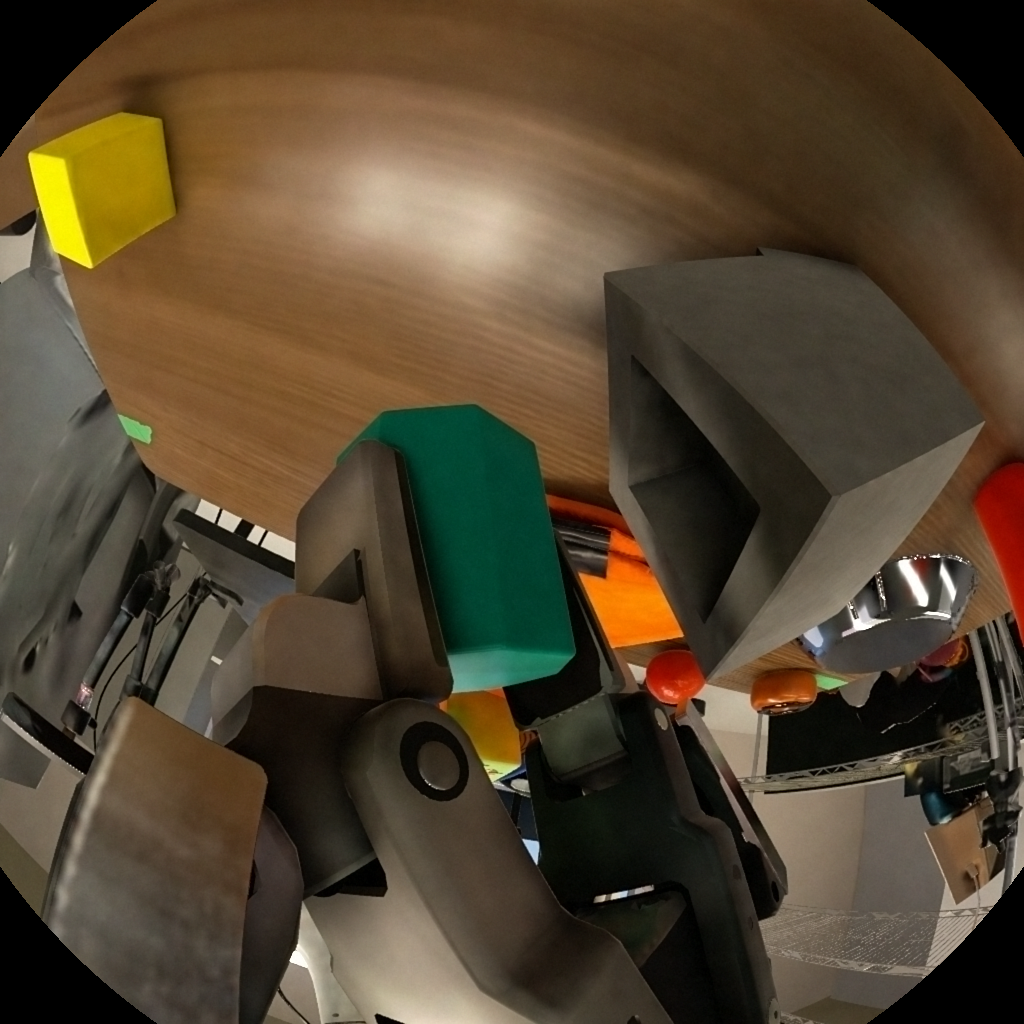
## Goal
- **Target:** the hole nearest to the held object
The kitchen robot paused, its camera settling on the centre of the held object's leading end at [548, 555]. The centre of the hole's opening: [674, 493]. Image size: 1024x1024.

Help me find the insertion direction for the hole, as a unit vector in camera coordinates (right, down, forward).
[0.95, -0.30, 0.03]

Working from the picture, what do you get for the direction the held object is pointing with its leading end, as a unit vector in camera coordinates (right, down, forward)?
[0.99, -0.08, 0.12]

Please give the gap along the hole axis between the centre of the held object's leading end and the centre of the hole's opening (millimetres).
27

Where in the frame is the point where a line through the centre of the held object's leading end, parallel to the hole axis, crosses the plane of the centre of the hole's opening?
[680, 510]

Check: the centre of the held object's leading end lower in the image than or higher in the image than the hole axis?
Lower

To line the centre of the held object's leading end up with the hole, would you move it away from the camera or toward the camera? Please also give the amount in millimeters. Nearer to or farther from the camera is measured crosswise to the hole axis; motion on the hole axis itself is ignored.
0 mm

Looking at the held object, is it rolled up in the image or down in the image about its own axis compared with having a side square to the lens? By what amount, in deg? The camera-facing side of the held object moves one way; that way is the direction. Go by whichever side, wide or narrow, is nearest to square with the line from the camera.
24° up

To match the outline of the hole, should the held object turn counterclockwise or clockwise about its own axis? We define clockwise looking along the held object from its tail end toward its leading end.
Counterclockwise

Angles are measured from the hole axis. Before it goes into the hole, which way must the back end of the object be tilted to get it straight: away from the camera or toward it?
The back end must be tilted 6° away from the camera.

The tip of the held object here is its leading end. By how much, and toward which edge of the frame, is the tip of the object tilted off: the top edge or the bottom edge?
12° toward the bottom edge

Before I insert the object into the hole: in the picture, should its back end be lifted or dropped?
Dropped
